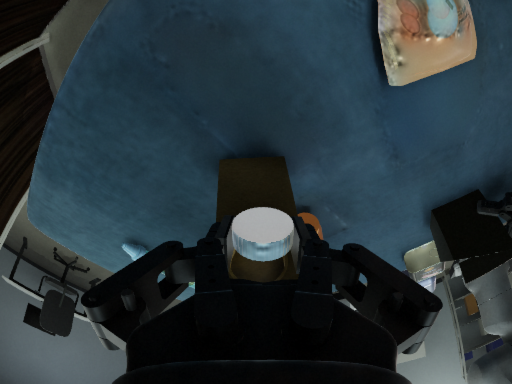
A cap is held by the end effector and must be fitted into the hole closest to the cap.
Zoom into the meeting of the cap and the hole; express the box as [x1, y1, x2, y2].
[200, 200, 330, 330]
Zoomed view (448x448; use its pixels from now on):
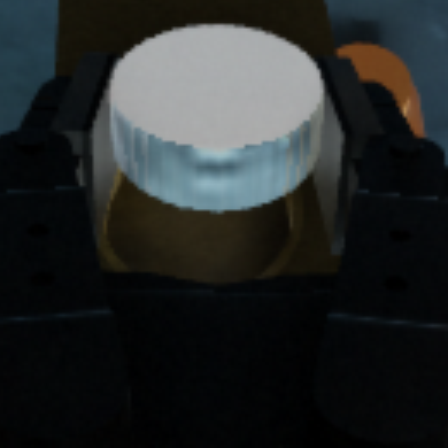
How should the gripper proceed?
Tilt the cap's back end 21° toward the viewer, pivoting on its leading end. Move the cap 4 mm to the left and 4 mm toward the viewer. Then slide it straight in.
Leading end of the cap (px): [216, 139]
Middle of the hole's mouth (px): [197, 206]
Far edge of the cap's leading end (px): [215, 79]
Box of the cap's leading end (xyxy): [112, 79, 319, 212]
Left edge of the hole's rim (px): [102, 205]
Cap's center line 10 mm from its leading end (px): [216, 97]
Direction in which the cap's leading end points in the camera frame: [0.00, 0.88, 0.47]
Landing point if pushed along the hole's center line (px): [214, 188]
